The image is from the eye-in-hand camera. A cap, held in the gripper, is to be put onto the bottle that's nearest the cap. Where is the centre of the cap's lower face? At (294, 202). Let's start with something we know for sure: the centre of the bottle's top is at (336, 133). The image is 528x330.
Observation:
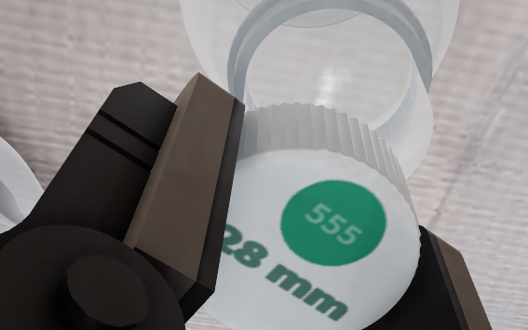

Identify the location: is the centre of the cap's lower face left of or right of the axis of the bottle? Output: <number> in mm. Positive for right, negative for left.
-6.1
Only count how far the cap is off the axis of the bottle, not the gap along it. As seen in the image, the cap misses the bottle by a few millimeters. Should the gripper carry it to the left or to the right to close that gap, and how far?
To the right, 6.1 mm
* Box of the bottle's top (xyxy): [240, 44, 433, 206]
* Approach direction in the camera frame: [0.01, -0.61, 0.79]
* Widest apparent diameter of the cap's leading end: 222 px
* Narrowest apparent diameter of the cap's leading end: 185 px
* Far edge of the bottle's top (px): (337, 207)
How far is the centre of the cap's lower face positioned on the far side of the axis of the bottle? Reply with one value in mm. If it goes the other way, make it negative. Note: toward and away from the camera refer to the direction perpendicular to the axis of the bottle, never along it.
+8.7
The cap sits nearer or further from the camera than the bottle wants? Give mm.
Further, 8.7 mm.
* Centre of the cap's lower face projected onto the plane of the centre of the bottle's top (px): (294, 185)
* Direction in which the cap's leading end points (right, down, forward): [0.01, -0.51, 0.86]
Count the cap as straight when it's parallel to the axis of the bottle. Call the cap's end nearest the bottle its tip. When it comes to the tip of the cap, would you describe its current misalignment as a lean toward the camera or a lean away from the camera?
Away
